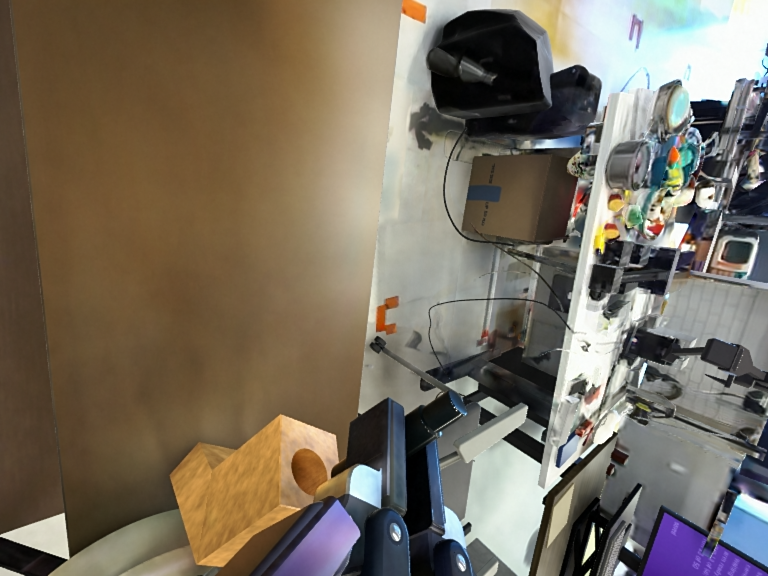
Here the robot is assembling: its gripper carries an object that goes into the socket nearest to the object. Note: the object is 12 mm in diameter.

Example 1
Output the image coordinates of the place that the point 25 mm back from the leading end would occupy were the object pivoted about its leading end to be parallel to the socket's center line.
(390,447)

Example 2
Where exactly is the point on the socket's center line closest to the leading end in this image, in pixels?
(323,461)

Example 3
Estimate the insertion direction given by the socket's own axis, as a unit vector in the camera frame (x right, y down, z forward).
[-0.72, 0.63, 0.29]

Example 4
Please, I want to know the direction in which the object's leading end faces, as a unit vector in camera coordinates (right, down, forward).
[-0.72, 0.62, 0.31]

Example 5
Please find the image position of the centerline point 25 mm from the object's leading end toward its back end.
(389,448)

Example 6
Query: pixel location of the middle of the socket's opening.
(310,471)

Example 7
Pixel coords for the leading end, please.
(342,480)

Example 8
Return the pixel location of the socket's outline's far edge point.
(323,462)

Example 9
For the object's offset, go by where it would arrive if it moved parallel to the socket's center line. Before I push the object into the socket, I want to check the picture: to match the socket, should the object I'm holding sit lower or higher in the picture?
higher

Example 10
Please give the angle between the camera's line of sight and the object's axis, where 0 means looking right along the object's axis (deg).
50°

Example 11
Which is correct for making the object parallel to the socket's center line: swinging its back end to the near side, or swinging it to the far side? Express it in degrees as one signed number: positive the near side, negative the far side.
-2

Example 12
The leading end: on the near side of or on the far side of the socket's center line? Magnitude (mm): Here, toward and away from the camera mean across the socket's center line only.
far side, 4.6 mm
